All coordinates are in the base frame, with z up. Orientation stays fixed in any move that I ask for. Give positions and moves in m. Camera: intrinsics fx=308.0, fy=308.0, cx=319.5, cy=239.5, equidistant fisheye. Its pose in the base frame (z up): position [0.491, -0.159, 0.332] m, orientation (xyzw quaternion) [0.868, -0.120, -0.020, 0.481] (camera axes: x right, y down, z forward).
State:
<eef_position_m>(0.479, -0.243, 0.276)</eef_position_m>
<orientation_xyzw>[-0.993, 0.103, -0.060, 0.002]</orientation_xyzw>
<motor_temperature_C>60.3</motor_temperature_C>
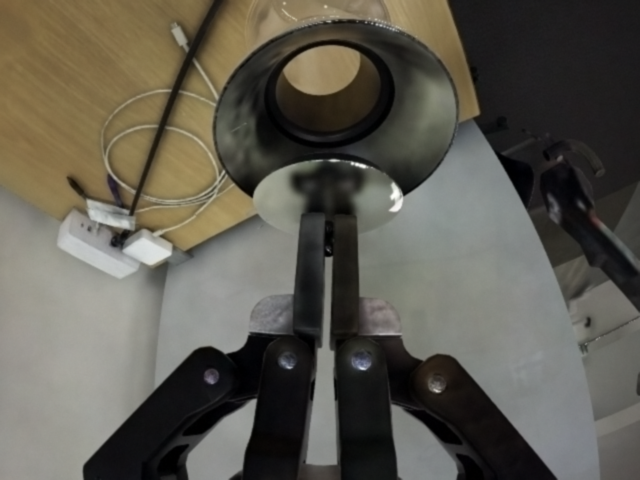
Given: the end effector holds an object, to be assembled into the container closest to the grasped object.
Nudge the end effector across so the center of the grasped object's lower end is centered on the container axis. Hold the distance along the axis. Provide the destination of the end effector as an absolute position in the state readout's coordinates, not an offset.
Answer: (0.488, -0.227, 0.276)
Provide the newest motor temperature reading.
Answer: 60.3 C
